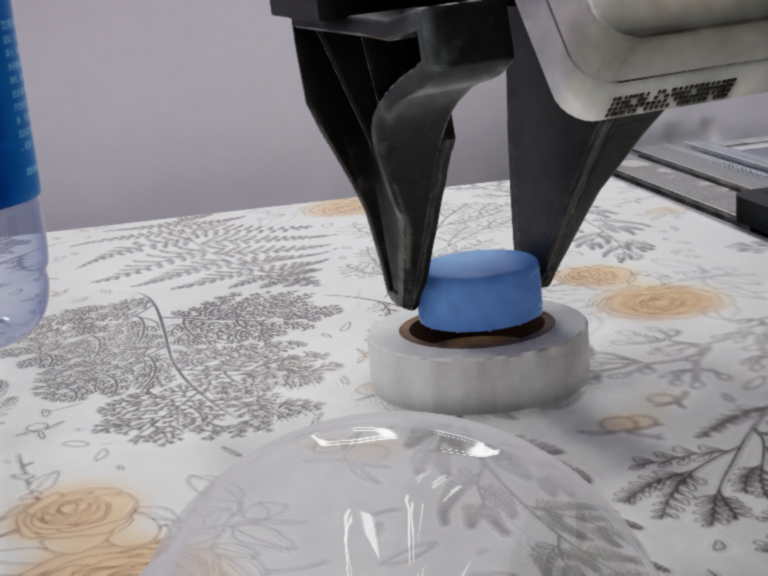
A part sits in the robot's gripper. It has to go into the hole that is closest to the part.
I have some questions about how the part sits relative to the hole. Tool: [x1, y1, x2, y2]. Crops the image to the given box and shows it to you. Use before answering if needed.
[350, 210, 600, 460]
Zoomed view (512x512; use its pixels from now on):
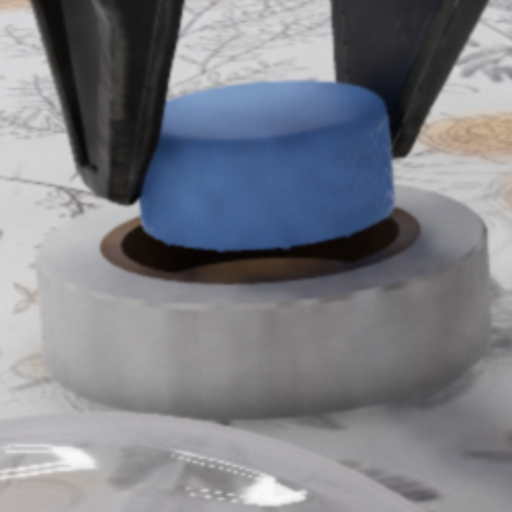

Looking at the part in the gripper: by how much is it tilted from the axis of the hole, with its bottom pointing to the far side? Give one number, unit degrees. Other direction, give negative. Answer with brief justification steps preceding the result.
If it were straight, the part would be seen about 74° from end-on
It's seen about 74° from end-on
Its top leans 74 - 74 = 0°
=> 0

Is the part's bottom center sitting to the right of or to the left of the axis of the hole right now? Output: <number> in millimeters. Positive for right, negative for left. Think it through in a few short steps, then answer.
Bottom at [268, 214], hole at [259, 236]
Gap along the axis ≈ 3.3 mm
Pushed straight in, it lands at [269, 238]
Its miss has a component of 10.0 px right
Scale that way ≈ 7.81 px/mm
Offset = 10.0 / 7.81 = 1.3 mm
=> +1.3

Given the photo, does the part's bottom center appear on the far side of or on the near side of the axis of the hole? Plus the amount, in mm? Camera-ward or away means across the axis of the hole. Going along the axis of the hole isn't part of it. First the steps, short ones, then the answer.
Bottom at [268, 214], hole at [259, 236]
Gap along the axis ≈ 3.3 mm
Pushed straight in, it lands at [269, 238]
Its miss has a component of 3.3 px to the near side
Scale that way ≈ 2.18 px/mm
Offset = 3.3 / 2.18 = 1.5 mm
=> 1.5 mm to the near side

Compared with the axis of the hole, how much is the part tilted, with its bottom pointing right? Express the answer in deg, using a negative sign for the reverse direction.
+1
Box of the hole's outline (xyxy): [121, 198, 398, 277]
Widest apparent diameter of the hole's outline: 278 px
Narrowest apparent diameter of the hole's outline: 78 px
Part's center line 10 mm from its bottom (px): [261, 138]
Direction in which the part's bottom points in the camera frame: [0.10, 0.96, 0.25]
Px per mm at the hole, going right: 7.8
